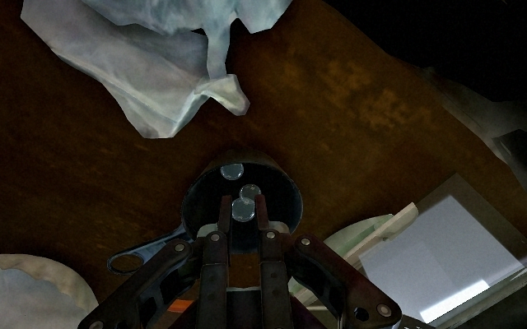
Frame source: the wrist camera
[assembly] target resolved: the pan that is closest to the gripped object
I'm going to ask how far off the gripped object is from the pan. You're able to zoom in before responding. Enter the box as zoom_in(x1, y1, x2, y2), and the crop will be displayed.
zoom_in(130, 69, 390, 329)
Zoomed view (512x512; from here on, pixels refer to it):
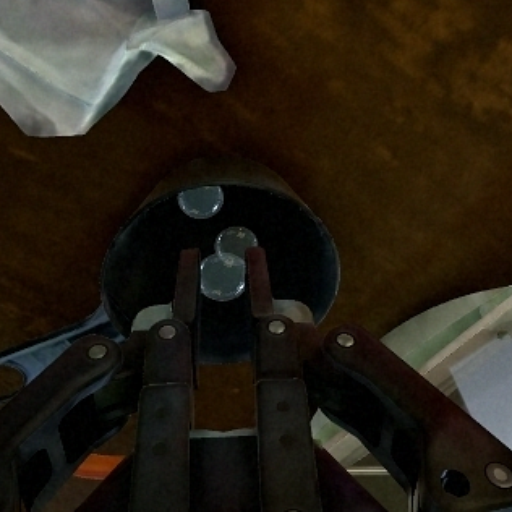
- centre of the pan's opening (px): (221, 282)
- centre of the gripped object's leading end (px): (222, 271)
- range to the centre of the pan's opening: 21.5 cm
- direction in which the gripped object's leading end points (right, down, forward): [-0.07, -0.46, 0.88]
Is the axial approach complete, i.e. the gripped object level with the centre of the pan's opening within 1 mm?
no
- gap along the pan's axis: 6.0 mm
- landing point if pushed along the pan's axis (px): (222, 261)
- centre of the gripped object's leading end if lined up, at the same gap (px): (221, 293)
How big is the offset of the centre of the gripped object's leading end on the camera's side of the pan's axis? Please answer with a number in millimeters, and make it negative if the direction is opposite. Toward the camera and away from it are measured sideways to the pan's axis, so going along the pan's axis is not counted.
10.1
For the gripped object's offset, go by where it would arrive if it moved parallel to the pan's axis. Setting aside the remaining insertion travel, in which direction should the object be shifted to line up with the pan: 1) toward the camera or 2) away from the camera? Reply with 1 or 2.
2
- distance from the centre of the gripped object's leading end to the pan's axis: 10.1 mm
